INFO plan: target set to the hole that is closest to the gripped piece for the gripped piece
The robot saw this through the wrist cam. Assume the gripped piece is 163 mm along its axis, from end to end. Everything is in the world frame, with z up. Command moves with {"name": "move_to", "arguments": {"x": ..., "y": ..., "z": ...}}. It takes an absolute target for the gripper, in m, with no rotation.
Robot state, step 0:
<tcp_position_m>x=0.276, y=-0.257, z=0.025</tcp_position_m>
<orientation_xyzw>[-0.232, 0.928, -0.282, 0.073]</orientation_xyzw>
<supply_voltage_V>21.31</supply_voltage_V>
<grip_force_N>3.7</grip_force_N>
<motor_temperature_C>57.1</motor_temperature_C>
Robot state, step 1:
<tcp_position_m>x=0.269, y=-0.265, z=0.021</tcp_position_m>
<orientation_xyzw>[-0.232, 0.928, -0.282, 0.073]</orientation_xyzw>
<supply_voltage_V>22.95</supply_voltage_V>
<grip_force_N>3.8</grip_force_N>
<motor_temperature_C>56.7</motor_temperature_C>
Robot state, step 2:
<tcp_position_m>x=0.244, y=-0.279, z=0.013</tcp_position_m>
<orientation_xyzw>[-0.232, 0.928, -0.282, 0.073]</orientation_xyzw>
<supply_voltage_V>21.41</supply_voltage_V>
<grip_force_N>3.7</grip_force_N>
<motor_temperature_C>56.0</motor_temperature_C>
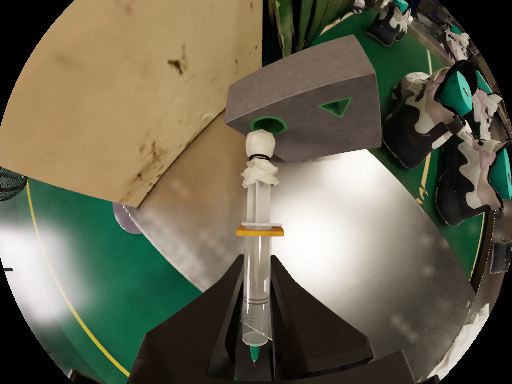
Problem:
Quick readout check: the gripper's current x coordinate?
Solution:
0.244

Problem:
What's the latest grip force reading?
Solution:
3.7 N

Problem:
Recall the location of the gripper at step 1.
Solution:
x=0.269, y=-0.265, z=0.021
